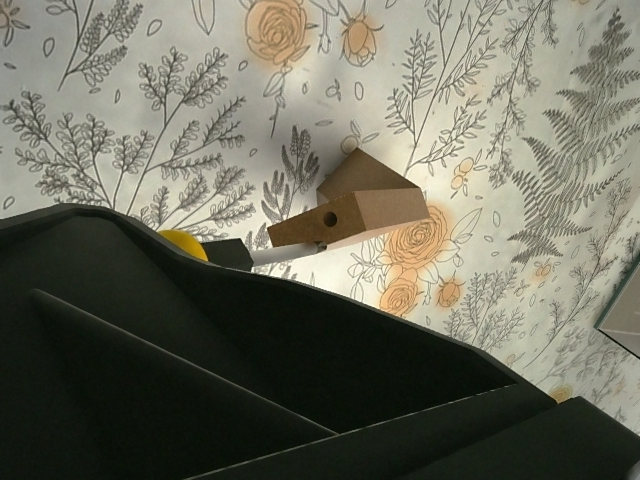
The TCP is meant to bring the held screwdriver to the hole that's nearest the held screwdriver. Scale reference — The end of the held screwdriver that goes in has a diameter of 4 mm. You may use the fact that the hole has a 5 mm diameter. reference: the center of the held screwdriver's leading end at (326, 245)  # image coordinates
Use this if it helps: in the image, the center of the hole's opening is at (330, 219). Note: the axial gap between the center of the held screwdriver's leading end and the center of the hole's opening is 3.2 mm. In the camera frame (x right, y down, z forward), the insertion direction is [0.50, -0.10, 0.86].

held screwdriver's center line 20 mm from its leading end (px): (291, 252)
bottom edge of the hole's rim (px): (331, 227)
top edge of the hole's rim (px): (328, 211)
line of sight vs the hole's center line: 29°
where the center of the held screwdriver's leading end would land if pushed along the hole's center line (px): (331, 244)
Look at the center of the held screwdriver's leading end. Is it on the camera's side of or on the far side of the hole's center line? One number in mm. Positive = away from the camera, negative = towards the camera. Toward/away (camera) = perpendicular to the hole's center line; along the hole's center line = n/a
1.4
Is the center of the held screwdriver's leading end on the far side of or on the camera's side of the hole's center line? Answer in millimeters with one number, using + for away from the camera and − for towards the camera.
1.4
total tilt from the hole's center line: 2°
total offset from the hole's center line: 8.1 mm
